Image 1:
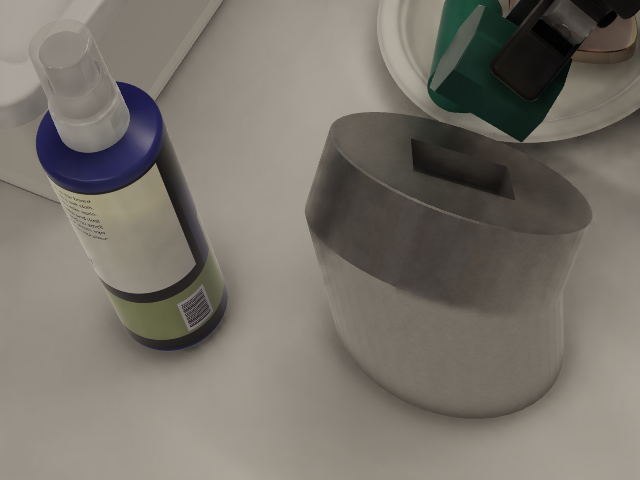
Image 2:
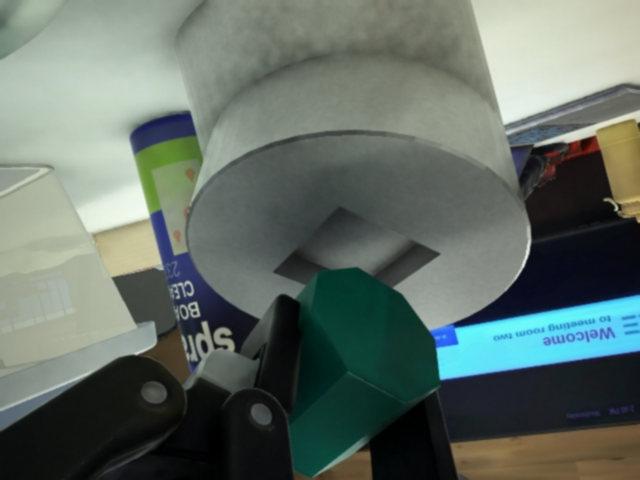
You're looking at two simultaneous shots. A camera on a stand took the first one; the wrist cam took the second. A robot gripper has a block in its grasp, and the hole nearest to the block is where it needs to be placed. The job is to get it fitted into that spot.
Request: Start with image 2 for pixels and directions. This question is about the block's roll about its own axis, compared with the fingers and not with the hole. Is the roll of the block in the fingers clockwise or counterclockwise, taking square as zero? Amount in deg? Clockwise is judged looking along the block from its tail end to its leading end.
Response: Counterclockwise, 1 degree
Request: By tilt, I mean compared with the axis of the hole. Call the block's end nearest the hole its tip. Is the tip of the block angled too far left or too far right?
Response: Too far right
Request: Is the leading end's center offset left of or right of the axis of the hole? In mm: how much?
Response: Left, 3.7 mm
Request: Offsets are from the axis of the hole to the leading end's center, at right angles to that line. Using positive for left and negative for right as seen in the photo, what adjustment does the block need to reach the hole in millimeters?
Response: -3.7 mm
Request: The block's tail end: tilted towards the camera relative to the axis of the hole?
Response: Yes
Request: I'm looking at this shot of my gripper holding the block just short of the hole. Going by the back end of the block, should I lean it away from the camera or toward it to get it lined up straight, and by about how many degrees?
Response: Away from the camera, 18°
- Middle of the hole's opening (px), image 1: [461, 168]
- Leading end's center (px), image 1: [475, 114]
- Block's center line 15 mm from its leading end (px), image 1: [494, 82]
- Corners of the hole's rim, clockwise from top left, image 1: [410, 138], [507, 166], [515, 200], [413, 170]
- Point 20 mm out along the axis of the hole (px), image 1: [478, 123]
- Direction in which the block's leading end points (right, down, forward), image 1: [-0.51, 0.85, 0.14]
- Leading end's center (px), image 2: [339, 321]
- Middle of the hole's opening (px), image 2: [353, 263]
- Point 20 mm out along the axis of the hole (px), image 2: [352, 316]
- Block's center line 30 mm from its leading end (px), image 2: [330, 403]
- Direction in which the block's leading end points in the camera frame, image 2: [0.11, -0.55, 0.83]
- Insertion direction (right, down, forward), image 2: [0.06, -0.79, 0.62]
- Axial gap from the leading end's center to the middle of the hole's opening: 22.0 mm
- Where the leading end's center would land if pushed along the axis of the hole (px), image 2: [342, 262]
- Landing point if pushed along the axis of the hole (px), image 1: [457, 164]
